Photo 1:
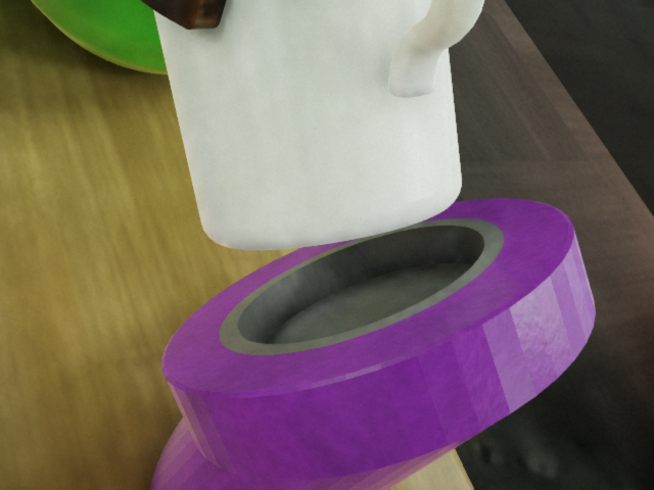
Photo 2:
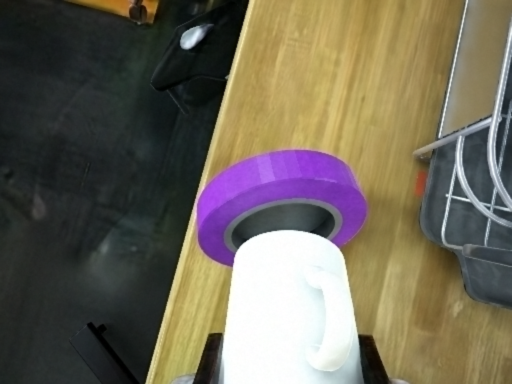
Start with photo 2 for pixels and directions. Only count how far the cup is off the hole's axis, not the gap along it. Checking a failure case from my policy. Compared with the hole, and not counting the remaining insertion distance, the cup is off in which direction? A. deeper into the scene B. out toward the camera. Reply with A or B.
A

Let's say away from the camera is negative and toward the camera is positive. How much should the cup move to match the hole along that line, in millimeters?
+0.9 mm

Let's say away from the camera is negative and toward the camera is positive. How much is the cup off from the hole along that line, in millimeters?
-0.9 mm

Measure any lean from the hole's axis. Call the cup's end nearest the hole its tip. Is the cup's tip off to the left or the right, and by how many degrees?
The right, 10°

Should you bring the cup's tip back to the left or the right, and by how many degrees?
The left, 10°

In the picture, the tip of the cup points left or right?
right

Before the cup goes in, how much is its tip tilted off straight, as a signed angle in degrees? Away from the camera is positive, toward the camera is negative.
+6°
